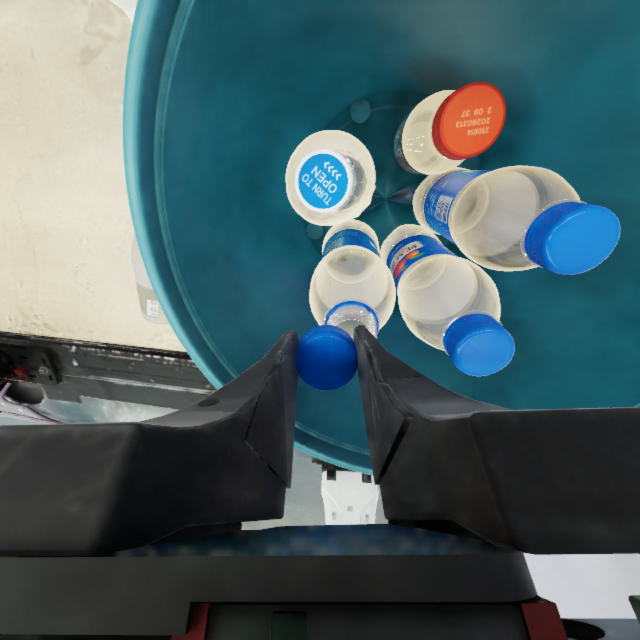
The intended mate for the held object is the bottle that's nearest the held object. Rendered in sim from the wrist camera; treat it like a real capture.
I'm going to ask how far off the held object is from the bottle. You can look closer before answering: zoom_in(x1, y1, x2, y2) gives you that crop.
zoom_in(260, 280, 400, 420)
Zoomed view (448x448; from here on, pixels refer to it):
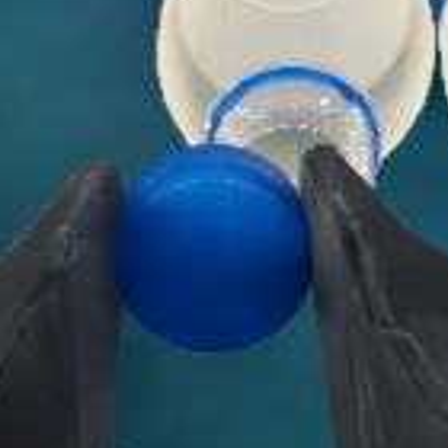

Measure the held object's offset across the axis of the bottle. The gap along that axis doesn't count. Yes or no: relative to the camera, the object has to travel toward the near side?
Yes

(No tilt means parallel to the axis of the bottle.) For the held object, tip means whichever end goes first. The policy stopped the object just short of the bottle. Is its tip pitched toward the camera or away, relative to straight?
Its tip is pitched away from the camera.

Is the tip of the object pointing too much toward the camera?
No

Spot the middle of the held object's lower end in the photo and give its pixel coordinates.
(213, 235)

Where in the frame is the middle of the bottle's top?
(292, 187)

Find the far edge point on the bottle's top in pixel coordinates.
(287, 250)

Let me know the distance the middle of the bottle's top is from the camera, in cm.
15.4 cm

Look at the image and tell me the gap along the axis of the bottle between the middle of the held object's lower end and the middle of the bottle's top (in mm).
9.5

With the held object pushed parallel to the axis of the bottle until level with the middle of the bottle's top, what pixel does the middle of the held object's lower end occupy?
(217, 204)
